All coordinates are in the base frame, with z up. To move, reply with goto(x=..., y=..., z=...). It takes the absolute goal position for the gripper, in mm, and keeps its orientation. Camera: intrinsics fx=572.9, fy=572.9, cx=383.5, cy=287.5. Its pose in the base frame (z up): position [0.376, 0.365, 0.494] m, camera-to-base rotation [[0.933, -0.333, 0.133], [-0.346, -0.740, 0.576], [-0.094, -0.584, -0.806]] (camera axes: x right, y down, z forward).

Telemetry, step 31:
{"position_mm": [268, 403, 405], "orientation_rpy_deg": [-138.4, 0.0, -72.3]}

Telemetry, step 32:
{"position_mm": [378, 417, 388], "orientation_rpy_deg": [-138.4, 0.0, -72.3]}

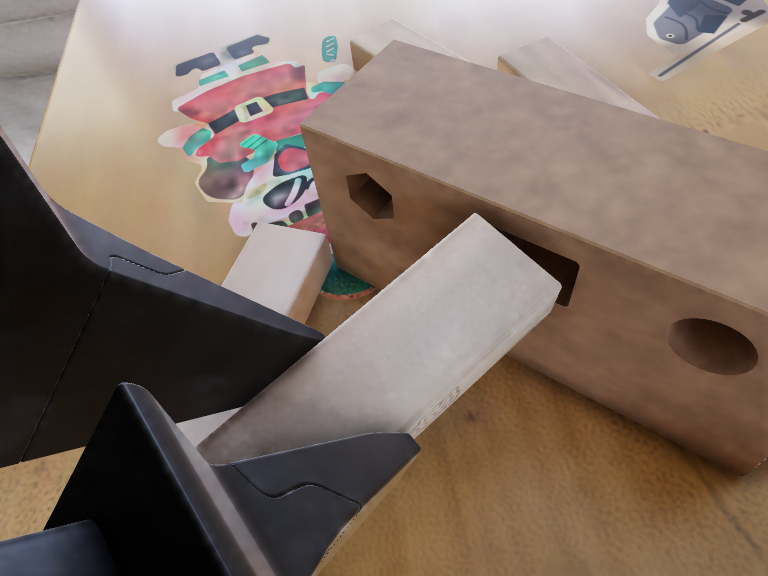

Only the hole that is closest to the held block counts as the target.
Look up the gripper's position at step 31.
[268, 403, 405]
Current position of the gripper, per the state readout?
[378, 417, 388]
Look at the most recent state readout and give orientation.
[-138.4, 0.0, -72.3]
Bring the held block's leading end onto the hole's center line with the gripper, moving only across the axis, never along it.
goto(x=378, y=417, z=383)
